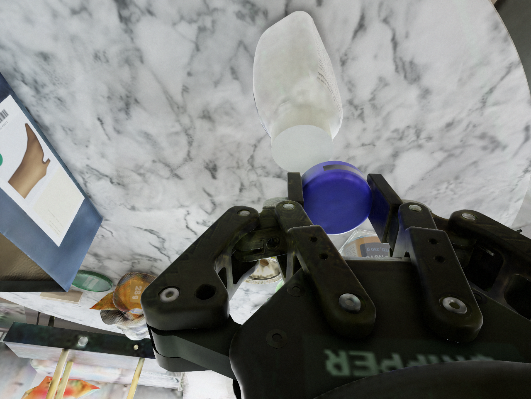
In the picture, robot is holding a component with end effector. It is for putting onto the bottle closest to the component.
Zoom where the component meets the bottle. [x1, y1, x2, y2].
[240, 50, 410, 220]
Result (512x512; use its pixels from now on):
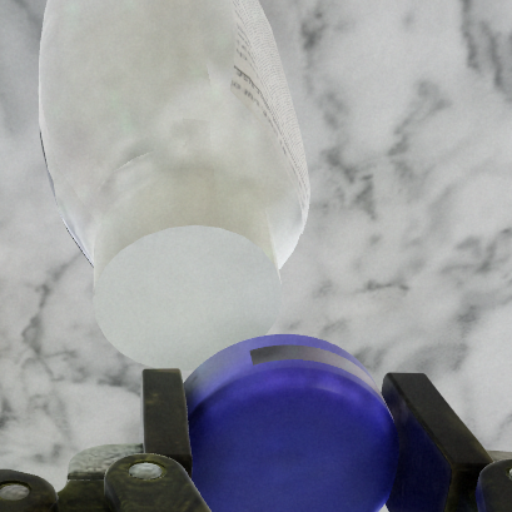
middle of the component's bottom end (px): [272, 426]
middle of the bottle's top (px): [187, 303]
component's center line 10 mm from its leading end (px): [280, 454]
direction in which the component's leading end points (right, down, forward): [0.05, -0.53, 0.85]
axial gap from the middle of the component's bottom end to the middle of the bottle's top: 19.9 mm
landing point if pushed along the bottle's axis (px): [261, 355]
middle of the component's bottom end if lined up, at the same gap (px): [192, 374]
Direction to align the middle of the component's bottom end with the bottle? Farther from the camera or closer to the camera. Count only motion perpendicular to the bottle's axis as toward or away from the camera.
closer
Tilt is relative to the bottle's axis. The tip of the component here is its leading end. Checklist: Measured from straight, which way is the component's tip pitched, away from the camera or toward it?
The tip is pitched 16.5° away from the camera.
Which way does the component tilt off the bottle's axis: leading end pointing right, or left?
left
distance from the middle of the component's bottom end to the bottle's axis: 21.0 mm
